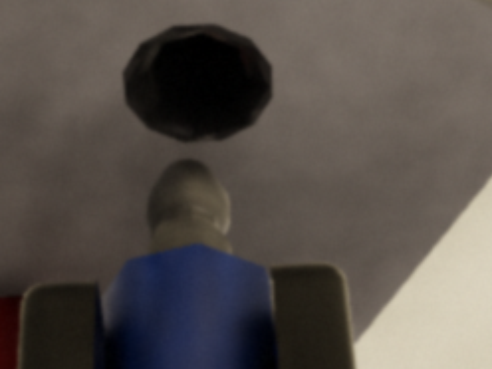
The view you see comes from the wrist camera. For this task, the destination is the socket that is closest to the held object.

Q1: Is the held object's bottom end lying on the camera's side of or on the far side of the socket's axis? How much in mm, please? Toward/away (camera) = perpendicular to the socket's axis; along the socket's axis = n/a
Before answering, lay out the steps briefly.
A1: Leading end at (187, 176), socket at (198, 84)
Gap along the axis ≈ 11.2 mm
Pushed straight in, it lands at (184, 103)
Its miss has a component of 18.3 px away from the camera
Scale that way ≈ 7.7 px/mm
Offset = 18.3 / 7.7 = 2.4 mm
Answer: far side, 2.4 mm

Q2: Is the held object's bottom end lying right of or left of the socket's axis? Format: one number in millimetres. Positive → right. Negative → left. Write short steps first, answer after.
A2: Leading end at (187, 176), socket at (198, 84)
Gap along the axis ≈ 11.2 mm
Pushed straight in, it lands at (184, 103)
Its miss has a component of 15.2 px left
Scale that way ≈ 9.83 px/mm
Offset = 15.2 / 9.83 = 1.5 mm
Answer: -1.5

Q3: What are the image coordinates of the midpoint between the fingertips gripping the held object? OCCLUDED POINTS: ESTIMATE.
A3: (190, 348)

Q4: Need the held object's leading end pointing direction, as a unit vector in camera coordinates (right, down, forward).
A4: [-0.09, -0.75, 0.65]

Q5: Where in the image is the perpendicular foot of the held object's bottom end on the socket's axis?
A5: (202, 157)
